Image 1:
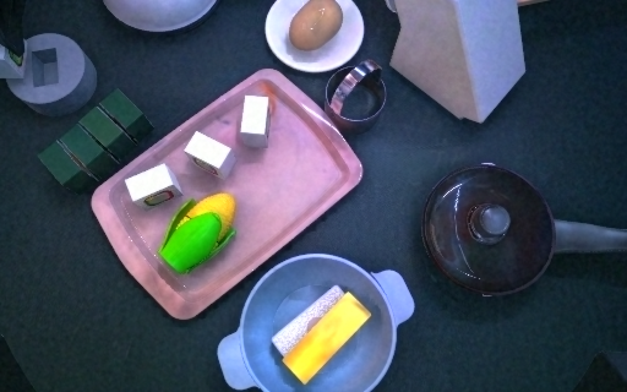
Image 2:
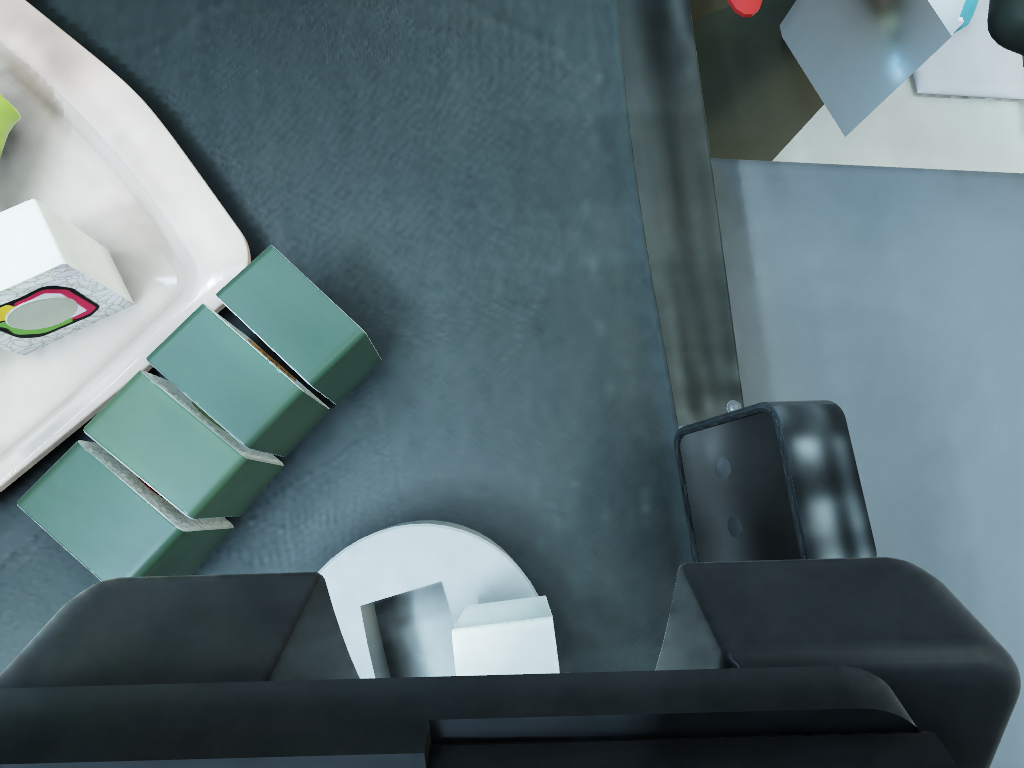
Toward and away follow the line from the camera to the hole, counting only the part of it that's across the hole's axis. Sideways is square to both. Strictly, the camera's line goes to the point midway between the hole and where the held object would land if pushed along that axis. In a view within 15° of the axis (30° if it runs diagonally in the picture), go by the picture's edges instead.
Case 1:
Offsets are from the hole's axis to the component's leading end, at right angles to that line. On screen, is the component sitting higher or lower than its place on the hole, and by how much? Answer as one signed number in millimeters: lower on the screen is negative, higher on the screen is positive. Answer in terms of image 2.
-0.9 mm
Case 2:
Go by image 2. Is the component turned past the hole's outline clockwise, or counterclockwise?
clockwise
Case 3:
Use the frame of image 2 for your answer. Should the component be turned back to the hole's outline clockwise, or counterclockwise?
counterclockwise
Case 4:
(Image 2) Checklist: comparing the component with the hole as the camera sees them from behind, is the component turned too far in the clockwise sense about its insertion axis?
Yes
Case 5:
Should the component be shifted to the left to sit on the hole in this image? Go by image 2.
Yes
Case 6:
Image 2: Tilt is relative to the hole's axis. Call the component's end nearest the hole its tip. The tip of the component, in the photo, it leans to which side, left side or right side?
right
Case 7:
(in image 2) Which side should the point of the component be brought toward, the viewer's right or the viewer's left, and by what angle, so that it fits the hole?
The viewer's left, 5.3°
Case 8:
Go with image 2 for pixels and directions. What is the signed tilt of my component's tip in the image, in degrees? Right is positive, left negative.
5.3°
